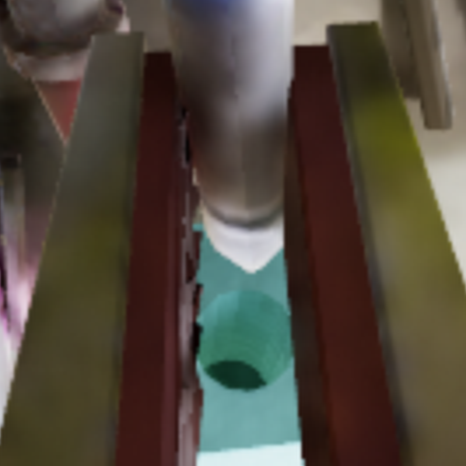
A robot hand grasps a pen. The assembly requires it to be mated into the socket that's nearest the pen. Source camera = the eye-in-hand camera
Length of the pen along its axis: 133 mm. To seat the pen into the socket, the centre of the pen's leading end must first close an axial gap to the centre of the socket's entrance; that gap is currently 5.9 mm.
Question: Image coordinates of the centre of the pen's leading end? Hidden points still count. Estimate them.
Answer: (252, 263)
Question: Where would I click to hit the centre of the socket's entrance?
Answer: (245, 338)
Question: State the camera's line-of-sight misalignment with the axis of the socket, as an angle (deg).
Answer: 13°
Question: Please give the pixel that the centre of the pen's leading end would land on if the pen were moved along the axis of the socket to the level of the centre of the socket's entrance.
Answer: (248, 280)
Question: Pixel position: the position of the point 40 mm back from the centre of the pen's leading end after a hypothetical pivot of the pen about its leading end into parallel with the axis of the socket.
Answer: (294, 67)
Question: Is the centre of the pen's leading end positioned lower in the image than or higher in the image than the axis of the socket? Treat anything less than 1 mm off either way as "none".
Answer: Higher
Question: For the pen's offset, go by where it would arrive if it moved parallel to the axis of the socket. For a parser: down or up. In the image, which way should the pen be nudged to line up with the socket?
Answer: down
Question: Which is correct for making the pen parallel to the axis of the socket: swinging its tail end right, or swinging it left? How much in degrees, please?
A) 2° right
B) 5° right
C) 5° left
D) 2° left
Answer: B
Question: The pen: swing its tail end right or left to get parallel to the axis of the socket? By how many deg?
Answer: Right, 5°
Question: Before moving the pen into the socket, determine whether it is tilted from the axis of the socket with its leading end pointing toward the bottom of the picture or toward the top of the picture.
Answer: Down
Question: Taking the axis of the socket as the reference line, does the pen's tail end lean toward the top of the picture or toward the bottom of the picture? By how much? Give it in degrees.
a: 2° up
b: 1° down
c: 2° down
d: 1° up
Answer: a
